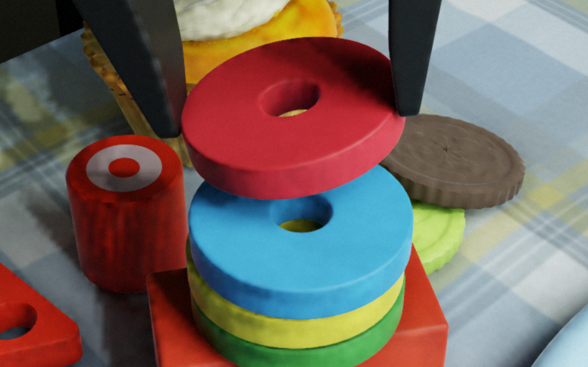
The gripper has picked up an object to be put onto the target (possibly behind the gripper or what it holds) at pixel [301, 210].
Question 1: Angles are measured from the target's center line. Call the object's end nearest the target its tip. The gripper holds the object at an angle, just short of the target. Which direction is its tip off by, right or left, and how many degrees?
Right, 10.6 degrees
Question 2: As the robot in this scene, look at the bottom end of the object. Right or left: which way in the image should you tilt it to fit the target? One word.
left
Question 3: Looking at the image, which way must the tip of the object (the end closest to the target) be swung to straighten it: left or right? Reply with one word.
left
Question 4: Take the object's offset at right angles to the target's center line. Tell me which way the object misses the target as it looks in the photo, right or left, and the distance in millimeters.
Left, 0.9 millimeters
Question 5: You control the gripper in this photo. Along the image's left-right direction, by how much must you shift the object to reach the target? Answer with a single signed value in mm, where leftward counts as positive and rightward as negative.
-0.9 mm
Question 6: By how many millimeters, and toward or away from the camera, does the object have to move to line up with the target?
13.9 mm toward the camera.
